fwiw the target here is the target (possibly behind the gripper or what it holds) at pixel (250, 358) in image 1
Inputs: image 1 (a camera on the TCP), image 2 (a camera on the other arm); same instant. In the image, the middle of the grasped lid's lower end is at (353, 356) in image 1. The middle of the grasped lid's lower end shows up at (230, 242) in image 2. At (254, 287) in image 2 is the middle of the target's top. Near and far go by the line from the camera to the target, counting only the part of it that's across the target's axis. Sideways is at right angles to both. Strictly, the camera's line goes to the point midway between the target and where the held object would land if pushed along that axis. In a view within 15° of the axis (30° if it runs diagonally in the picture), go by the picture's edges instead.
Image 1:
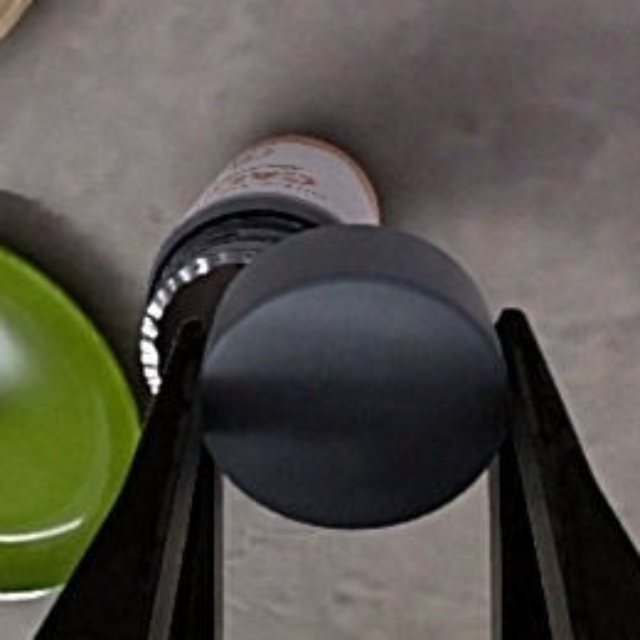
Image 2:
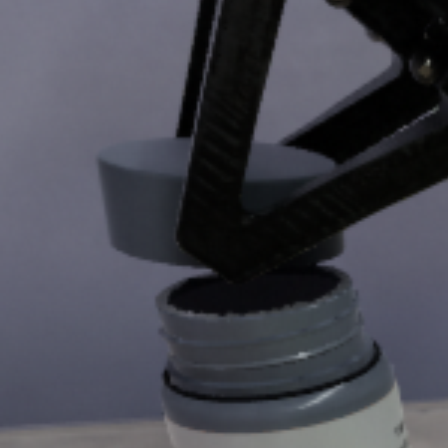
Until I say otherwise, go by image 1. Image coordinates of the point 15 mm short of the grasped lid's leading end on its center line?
(353, 407)

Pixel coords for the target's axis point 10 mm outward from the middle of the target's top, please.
(242, 382)

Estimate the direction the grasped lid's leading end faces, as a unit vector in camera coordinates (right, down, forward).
[0.06, -0.52, 0.85]

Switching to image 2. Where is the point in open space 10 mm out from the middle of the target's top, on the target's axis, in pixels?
(242, 240)

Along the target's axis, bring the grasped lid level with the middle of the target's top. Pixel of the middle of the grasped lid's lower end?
(236, 267)

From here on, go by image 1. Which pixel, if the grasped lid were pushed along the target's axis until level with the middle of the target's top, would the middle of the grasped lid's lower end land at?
(353, 343)

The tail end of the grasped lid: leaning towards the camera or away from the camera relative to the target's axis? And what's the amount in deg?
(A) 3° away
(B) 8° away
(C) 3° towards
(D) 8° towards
B

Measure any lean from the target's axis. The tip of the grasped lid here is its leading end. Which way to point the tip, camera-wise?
Away from the camera.

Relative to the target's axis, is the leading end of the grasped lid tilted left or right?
Left

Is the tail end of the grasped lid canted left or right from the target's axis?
Right

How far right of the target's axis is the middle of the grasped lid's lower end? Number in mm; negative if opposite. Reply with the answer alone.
17.8

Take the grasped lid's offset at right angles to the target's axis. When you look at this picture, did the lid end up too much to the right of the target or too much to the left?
right

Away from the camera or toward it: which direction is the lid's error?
Toward the camera.

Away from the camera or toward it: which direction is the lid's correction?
Away from the camera.
